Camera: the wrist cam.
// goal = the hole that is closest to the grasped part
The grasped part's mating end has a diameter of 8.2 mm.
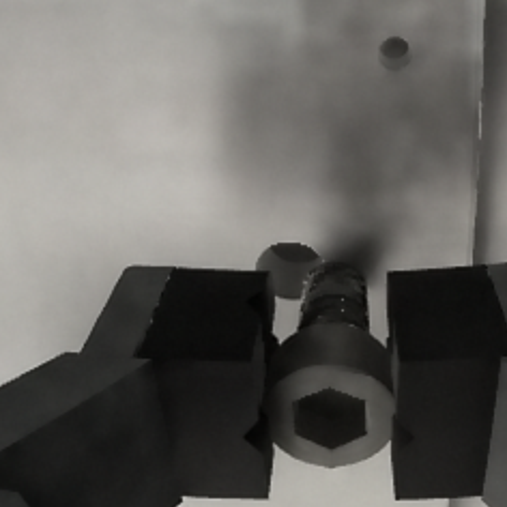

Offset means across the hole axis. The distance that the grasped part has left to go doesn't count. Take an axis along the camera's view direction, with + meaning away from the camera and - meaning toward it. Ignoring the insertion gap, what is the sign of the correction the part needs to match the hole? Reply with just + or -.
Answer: -

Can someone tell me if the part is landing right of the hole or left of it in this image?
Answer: It's landing right of it.

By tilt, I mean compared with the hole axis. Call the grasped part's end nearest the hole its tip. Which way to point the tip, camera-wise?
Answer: Toward the camera.

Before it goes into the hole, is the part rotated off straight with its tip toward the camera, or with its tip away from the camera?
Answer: It's rotated with its tip away from the camera.
